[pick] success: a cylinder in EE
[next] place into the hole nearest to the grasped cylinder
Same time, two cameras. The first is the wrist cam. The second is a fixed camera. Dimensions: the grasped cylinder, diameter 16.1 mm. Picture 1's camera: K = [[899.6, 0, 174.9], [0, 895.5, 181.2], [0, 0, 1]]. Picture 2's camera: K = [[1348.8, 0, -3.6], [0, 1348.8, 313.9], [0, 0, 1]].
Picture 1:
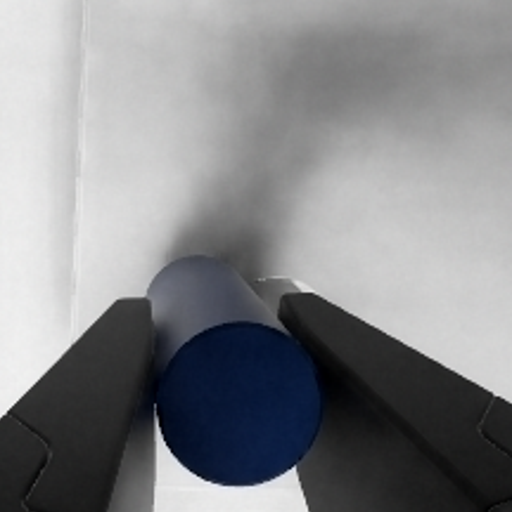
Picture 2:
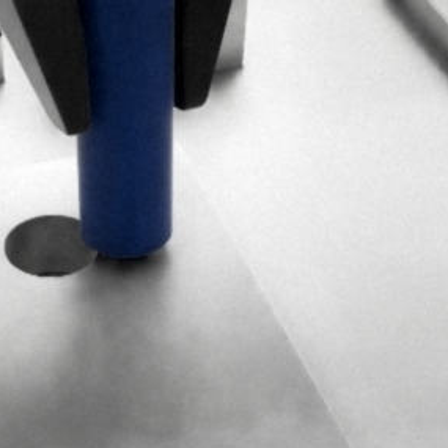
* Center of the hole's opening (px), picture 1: [277, 332]
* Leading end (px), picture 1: [197, 308]
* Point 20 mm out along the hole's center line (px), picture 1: [303, 352]
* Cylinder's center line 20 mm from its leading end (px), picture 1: [210, 337]
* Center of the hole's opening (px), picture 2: [51, 245]
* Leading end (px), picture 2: [126, 232]
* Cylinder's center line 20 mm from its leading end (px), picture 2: [124, 134]
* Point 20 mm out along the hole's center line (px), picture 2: [48, 154]
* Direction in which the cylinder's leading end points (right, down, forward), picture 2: [0.08, 0.78, 0.63]
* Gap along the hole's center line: 3 mm
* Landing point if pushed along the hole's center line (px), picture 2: [126, 244]
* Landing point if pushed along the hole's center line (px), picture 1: [195, 306]
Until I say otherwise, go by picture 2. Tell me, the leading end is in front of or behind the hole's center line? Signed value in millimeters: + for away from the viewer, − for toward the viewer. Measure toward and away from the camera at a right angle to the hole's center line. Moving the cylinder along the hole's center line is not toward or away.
0
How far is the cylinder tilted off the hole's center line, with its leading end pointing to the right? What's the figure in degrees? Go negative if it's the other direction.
+1.3
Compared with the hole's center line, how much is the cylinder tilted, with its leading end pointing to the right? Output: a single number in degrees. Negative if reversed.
+1.3
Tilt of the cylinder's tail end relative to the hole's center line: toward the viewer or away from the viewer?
Away
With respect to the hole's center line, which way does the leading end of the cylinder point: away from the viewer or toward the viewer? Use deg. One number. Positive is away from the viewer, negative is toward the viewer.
-4.4
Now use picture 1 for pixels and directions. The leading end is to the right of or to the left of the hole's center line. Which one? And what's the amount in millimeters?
13 mm left
